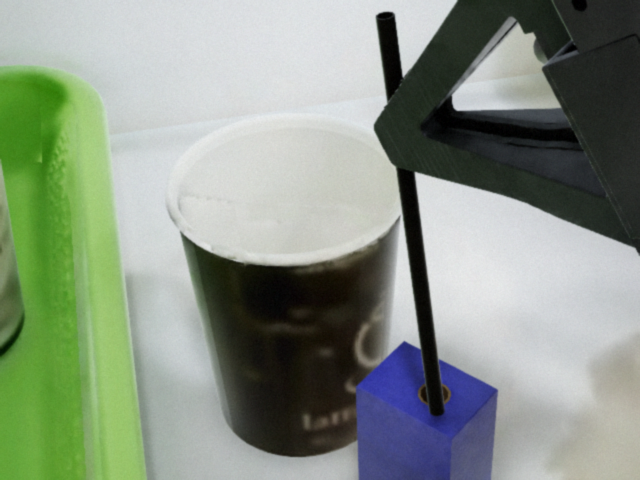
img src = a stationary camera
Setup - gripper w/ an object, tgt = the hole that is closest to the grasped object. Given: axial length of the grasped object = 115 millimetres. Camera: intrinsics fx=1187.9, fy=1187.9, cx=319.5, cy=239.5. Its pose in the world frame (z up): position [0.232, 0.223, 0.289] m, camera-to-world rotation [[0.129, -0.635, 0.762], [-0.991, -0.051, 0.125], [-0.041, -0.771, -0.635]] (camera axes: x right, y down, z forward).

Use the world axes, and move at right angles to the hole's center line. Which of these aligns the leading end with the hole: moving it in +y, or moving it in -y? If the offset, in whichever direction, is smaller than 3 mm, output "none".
none
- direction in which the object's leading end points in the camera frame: [0.15, 0.82, 0.55]

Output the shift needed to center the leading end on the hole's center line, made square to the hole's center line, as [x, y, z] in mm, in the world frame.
[8.3, 1.2, 0.0]
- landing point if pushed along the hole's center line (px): (436,416)
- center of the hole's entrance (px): (434,394)
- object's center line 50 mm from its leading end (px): (417,259)

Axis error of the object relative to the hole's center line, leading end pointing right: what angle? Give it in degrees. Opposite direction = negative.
7

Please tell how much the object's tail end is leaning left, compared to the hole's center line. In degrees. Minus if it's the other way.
7
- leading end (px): (437,410)

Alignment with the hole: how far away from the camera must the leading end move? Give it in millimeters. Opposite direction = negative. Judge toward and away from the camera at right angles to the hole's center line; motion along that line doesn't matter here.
8.4

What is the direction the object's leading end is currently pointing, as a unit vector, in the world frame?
[-0.09, -0.12, -0.99]

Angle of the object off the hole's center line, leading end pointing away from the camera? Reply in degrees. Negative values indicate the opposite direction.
-5

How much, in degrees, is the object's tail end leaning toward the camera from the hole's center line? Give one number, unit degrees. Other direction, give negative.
-5

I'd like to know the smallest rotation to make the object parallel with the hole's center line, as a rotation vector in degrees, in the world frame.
[7, -5, 0]
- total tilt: 9°
